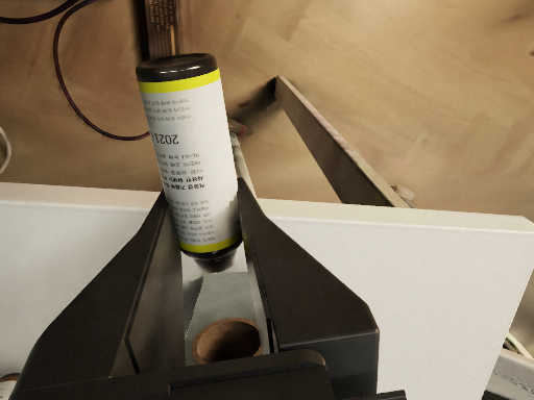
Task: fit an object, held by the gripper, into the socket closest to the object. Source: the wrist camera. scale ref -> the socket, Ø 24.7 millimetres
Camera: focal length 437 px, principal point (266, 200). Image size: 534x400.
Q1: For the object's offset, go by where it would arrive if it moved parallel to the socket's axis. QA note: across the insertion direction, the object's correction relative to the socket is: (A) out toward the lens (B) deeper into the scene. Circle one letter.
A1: A
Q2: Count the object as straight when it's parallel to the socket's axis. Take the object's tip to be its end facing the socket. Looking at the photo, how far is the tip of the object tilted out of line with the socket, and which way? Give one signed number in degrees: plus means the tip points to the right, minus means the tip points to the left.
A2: 2°
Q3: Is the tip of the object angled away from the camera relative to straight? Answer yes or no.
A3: yes
